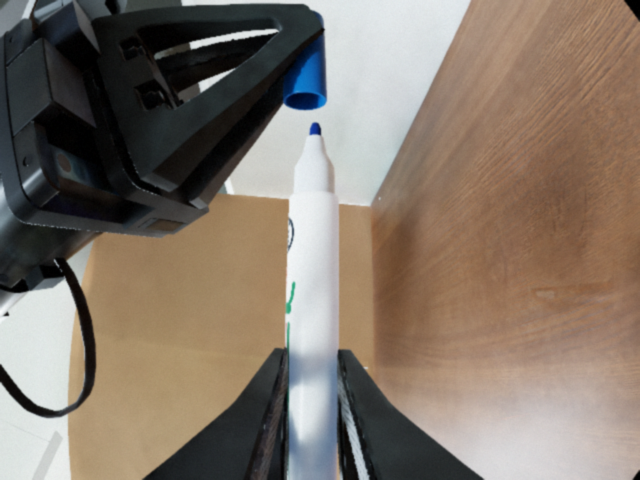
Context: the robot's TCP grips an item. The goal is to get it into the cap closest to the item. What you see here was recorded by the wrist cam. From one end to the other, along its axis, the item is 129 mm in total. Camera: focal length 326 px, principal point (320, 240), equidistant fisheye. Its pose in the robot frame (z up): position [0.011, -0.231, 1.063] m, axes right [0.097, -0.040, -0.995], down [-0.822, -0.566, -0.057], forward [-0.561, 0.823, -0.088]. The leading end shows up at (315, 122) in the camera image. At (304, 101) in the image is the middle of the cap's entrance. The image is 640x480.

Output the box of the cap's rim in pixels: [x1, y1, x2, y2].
[285, 92, 324, 109]

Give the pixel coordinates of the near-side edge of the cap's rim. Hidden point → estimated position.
(304, 92)

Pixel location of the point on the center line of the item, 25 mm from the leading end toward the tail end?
(314, 190)

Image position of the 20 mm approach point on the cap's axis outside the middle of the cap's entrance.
(304, 154)

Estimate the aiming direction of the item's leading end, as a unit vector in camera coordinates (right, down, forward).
[0.01, -0.98, 0.18]

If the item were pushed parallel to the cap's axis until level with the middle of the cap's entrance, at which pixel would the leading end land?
(315, 101)

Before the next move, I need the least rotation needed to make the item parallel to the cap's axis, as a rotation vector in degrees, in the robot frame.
[2, -1, -8]

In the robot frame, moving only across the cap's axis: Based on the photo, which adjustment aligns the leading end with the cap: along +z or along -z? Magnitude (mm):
3.6 mm +z

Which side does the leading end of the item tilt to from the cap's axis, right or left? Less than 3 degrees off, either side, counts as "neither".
neither

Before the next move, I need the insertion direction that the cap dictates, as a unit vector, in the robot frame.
[0.80, 0.60, 0.06]

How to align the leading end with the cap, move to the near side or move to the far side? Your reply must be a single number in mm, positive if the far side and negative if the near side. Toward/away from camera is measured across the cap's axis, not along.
-0.3

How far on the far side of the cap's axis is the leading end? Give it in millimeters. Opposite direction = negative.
0.3

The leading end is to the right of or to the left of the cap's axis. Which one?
Right

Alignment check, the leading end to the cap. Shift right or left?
Left

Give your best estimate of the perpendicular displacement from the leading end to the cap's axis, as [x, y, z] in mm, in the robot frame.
[-0.2, -0.2, 3.6]

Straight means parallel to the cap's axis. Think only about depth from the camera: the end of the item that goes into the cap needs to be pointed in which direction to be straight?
Toward the camera

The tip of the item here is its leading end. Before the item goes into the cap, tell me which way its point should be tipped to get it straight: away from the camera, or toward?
Toward
